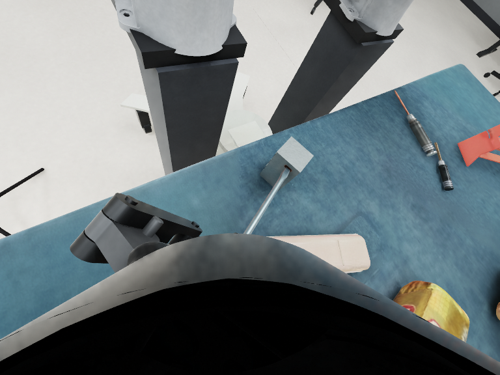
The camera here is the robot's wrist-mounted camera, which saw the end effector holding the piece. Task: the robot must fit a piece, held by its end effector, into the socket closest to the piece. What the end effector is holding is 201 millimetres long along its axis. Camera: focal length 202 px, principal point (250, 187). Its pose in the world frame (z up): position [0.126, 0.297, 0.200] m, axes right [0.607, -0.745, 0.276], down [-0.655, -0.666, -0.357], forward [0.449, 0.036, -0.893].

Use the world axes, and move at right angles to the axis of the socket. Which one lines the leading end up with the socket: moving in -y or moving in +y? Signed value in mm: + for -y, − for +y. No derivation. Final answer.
-0.4
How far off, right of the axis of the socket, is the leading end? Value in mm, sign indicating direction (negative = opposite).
0.4
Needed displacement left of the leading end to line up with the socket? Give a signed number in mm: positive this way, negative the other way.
0.4
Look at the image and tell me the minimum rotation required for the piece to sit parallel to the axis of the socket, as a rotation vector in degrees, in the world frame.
[0, -8, -6]
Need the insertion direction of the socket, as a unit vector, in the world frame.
[1.00, 0.00, 0.00]
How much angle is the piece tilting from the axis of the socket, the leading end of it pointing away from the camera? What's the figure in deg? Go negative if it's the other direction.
8
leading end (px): (287, 169)
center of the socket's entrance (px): (288, 168)
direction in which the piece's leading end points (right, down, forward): [0.48, -0.66, 0.57]
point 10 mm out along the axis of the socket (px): (283, 173)
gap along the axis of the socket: 0.7 mm
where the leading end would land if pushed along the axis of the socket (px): (288, 168)
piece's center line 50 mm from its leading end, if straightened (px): (263, 198)
